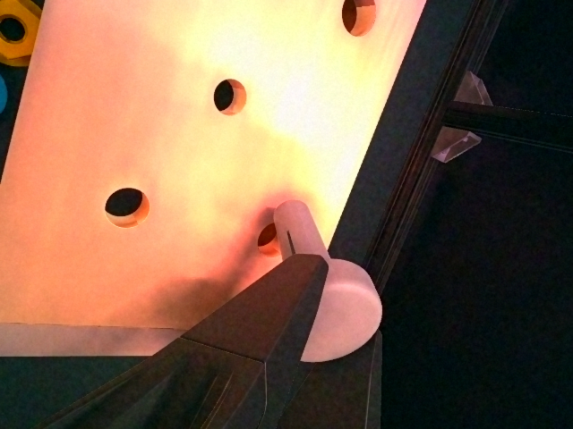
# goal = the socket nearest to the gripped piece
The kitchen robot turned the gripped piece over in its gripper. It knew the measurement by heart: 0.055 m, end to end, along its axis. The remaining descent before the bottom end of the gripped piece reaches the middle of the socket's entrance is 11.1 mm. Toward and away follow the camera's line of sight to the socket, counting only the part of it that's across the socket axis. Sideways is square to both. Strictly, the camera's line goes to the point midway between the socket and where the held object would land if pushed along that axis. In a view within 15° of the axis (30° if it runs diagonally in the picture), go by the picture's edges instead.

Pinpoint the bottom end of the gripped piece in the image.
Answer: (291, 214)
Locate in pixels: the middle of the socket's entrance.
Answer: (274, 239)
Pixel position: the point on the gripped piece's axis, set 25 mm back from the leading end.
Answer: (304, 256)
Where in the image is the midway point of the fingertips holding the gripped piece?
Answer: (335, 290)
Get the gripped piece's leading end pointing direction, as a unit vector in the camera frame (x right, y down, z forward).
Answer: [-0.17, -0.57, 0.81]
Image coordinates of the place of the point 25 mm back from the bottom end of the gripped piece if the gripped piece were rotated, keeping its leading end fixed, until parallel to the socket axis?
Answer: (329, 239)
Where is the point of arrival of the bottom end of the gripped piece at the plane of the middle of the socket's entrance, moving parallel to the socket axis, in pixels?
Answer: (277, 205)
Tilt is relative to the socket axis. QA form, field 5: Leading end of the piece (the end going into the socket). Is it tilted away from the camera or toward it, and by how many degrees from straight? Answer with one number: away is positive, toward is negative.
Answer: 6°
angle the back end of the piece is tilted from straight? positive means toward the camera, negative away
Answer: +6°
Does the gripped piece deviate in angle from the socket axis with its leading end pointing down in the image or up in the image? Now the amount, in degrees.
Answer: 23 degrees up
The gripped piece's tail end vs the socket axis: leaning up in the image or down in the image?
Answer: Down
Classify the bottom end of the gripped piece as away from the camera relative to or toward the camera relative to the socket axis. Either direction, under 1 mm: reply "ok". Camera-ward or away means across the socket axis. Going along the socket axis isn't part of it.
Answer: Toward
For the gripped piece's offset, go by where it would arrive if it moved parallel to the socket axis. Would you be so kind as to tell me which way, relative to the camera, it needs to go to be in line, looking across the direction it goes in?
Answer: Away from the camera
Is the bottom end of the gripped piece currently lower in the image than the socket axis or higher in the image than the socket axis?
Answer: Higher
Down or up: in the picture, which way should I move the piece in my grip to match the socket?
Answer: down
